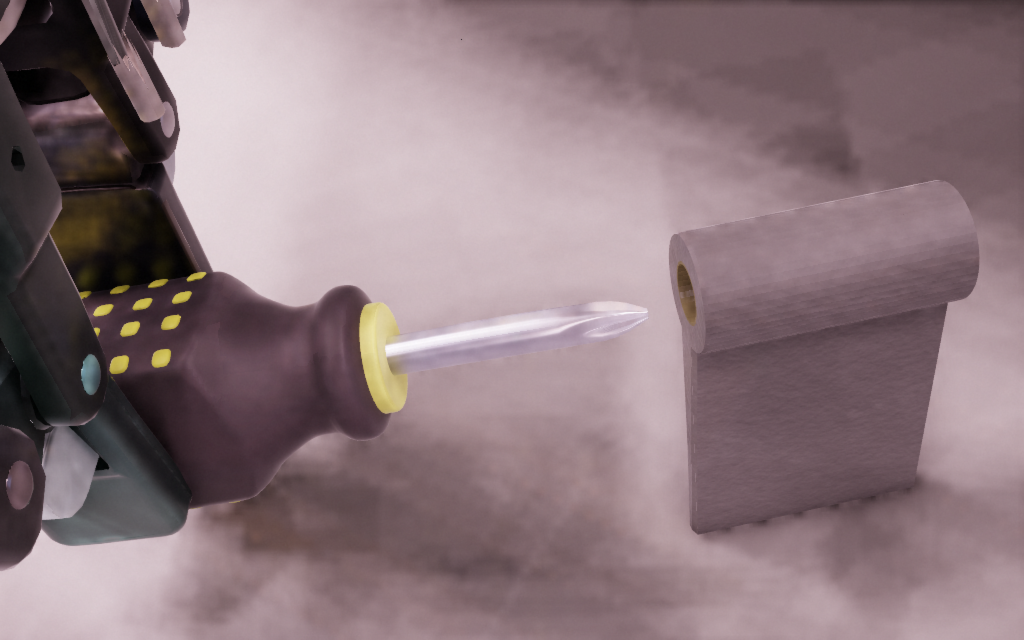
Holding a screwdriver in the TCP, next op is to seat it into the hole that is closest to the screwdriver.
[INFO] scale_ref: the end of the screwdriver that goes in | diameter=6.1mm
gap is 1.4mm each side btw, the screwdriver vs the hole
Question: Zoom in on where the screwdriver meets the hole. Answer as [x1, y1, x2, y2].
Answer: [490, 130, 810, 450]
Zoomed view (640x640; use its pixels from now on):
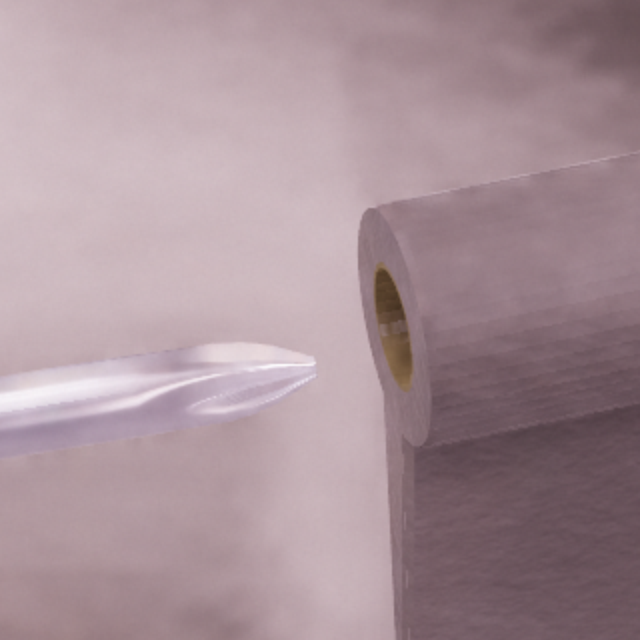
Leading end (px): (315, 367)
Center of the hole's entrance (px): (392, 327)
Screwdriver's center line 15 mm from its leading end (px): (114, 400)
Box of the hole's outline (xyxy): [375, 268, 411, 386]
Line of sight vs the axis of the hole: 77°
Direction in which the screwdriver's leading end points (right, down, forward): [0.97, -0.16, -0.15]
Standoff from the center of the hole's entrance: 6 mm

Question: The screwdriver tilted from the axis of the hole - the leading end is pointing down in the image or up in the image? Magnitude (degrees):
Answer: 2° down

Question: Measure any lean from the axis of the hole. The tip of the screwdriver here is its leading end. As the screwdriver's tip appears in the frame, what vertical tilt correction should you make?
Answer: Tip tilted up

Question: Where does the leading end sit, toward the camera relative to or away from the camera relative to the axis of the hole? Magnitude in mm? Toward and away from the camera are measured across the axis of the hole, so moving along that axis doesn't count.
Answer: 1 mm away

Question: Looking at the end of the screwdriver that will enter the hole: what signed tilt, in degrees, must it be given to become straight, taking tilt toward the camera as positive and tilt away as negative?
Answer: -13°

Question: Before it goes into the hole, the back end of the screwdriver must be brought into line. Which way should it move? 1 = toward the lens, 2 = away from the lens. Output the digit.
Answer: 1
